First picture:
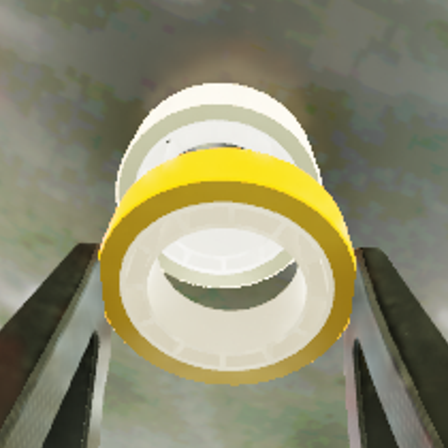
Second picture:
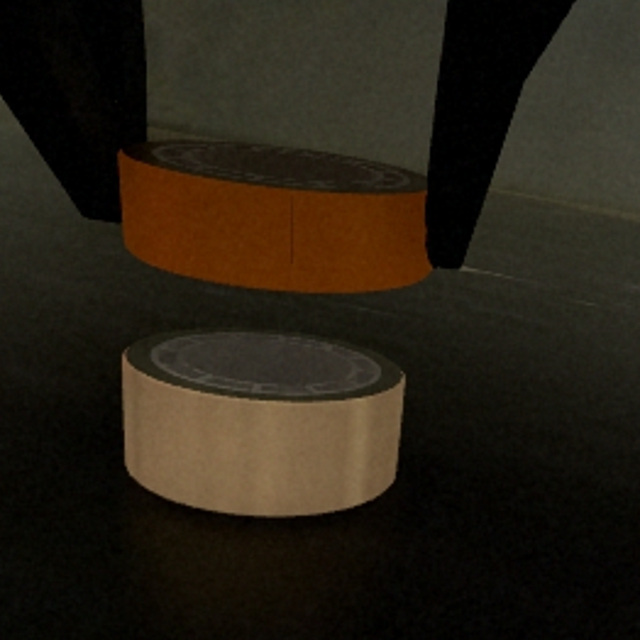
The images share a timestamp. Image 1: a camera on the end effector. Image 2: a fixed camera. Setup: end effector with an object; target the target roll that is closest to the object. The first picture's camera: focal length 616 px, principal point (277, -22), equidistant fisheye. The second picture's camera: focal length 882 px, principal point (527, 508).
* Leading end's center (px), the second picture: (284, 253)
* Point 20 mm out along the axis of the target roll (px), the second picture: (274, 228)
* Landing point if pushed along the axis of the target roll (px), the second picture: (280, 368)
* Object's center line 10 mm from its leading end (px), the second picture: (285, 181)
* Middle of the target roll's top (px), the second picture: (270, 360)
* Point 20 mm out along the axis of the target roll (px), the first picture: (215, 246)
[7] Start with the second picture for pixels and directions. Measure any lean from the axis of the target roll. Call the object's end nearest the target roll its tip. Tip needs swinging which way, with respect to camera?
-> Toward the camera.
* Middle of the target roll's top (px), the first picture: (219, 201)
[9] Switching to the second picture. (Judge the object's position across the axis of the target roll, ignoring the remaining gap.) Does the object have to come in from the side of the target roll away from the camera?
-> No
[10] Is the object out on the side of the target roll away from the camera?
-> No
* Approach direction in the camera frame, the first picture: [-0.06, -0.05, 1.00]
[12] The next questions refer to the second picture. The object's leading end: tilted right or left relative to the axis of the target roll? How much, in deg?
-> Right, 2°
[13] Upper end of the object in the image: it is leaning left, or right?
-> left
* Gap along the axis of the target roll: 17.1 mm
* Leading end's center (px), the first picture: (228, 255)
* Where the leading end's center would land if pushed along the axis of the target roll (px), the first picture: (229, 216)
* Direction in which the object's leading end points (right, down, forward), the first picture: [-0.04, -0.11, 0.99]
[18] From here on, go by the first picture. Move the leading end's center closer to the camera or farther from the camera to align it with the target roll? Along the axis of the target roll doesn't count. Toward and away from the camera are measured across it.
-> Closer
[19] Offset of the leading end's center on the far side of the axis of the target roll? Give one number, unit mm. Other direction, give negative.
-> 3.2
